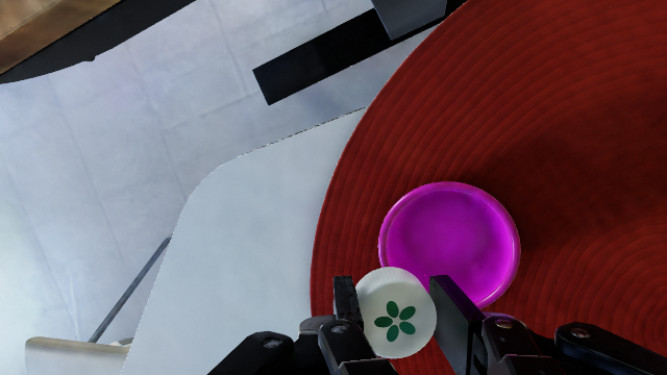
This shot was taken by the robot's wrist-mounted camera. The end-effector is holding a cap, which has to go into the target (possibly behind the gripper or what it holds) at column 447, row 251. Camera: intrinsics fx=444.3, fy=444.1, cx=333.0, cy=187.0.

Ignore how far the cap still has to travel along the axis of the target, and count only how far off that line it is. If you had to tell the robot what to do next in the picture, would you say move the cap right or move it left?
I'd say move it right.
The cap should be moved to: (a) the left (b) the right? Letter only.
b
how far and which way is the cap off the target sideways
22.4 mm left
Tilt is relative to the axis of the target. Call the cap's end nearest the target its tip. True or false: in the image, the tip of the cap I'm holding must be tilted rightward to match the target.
True
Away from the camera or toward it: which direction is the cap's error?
Away from the camera.
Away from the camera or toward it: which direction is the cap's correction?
Toward the camera.
